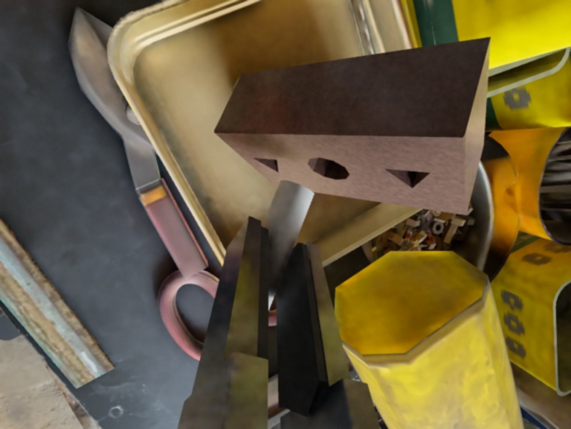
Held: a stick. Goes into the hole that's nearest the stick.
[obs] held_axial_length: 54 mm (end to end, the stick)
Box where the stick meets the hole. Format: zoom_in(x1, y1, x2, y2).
zoom_in(220, 120, 420, 320)
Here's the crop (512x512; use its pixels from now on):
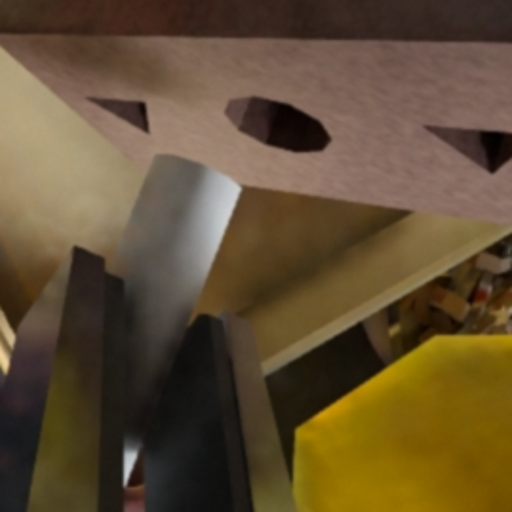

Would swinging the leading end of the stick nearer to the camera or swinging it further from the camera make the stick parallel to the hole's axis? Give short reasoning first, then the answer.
Leading end at [197, 174]
20 mm back along its center line: [139, 318]
If it were straight, that would be at [140, 318]
The difference has a component of 1.7 px further from the camera
At about 0.95 px/mm, that's 1.7 / 0.95 = 1.8 mm
Its rear end leans asin(1.8 / 20) = 5° that way, so its leading end points nearer to the camera
Answer: Further

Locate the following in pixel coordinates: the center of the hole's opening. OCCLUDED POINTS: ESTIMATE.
[276, 126]

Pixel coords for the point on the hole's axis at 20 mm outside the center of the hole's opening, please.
[225, 263]

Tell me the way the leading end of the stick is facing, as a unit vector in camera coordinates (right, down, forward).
[0.37, -0.92, 0.13]

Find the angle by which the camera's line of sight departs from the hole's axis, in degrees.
66°

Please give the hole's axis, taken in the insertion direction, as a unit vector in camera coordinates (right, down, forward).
[0.36, -0.91, 0.22]

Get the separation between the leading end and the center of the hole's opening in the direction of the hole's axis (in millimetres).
10.6 mm

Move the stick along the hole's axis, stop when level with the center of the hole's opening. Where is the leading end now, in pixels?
[225, 103]
